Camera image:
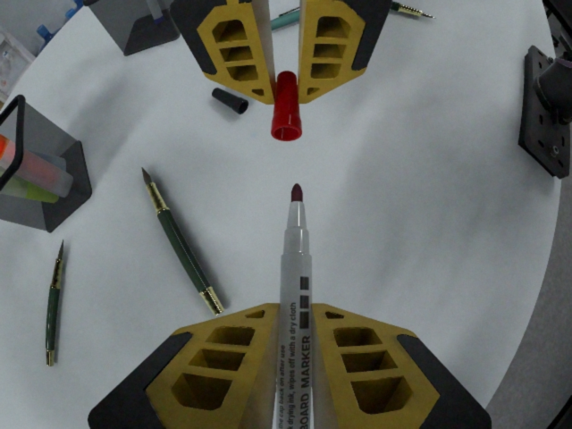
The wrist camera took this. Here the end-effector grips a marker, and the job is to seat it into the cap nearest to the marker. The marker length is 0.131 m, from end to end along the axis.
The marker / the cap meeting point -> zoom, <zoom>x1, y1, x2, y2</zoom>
<zoom>200, 110, 370, 280</zoom>
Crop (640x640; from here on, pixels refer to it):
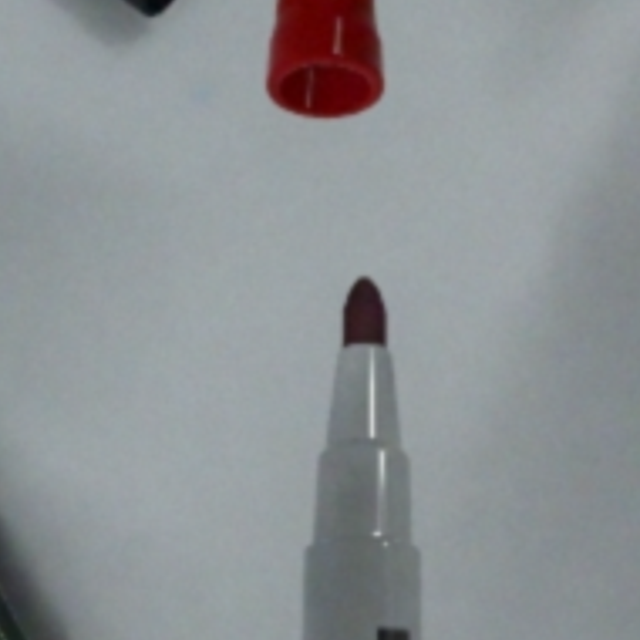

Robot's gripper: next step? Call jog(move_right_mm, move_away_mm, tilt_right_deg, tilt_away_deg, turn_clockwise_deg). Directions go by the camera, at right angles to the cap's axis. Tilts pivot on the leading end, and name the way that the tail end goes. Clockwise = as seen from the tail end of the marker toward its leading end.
jog(-4.5, 2.1, 0, 6, 0)
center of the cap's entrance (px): [325, 90]
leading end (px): [364, 278]
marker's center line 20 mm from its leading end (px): [363, 460]
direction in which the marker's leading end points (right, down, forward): [0.02, -0.94, 0.35]
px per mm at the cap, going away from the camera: 4.4
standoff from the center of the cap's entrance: 25 mm
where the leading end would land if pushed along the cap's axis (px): [363, 81]
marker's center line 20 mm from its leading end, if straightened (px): [364, 464]
